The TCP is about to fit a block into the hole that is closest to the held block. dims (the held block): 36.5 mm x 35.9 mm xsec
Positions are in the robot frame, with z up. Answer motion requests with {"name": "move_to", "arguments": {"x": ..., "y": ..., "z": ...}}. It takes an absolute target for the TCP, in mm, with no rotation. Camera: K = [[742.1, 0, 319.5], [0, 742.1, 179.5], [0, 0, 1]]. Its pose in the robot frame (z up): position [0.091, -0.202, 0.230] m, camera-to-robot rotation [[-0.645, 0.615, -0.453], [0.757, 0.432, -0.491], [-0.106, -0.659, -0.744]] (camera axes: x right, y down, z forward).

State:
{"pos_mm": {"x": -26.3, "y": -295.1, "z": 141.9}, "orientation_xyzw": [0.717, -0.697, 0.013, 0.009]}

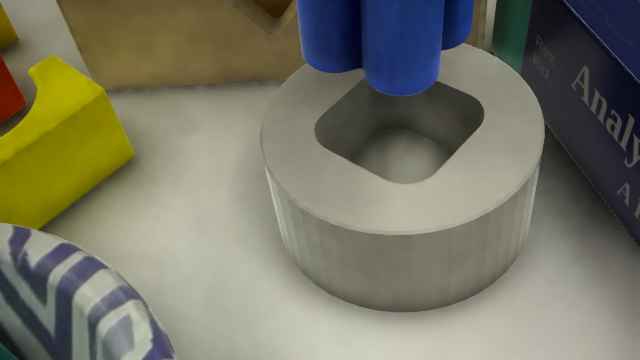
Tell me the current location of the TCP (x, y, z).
{"x": -26.3, "y": -295.1, "z": 141.9}
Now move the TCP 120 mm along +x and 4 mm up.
{"name": "move_to", "arguments": {"x": 93.7, "y": -295.1, "z": 145.9}}
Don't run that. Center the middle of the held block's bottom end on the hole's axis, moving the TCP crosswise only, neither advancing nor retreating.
{"name": "move_to", "arguments": {"x": -20.0, "y": -287.4, "z": 141.9}}
